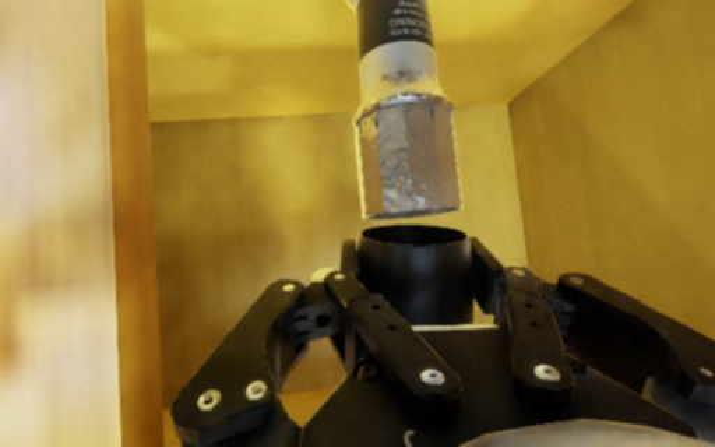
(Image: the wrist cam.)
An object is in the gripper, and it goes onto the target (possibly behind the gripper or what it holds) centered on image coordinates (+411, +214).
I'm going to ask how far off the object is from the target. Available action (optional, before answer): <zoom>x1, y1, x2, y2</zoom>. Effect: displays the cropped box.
<zoom>300, 150, 510, 360</zoom>
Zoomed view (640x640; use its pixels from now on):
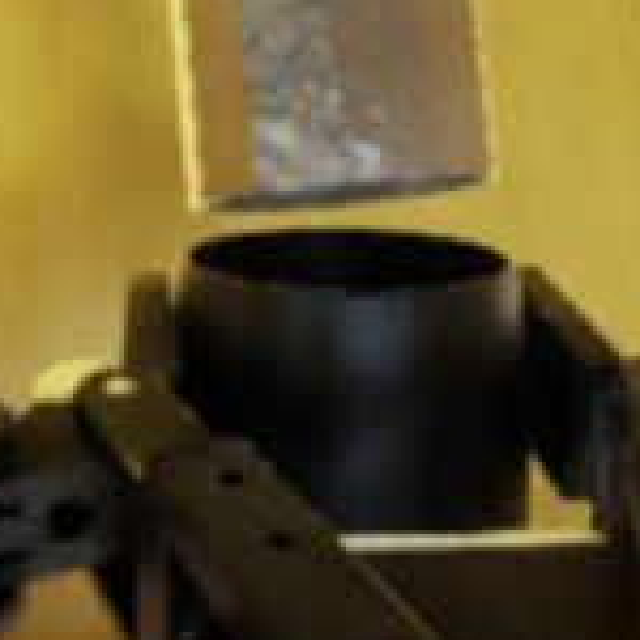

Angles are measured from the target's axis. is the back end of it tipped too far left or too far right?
left

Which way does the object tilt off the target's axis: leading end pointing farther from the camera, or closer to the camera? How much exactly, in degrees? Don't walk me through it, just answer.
closer, 13°

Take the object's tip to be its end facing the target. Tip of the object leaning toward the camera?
Yes
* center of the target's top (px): (340, 196)
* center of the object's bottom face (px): (343, 253)
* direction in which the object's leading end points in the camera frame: [-0.01, -0.98, -0.17]
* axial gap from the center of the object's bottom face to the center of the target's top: 9.7 mm
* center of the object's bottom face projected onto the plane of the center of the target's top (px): (337, 191)
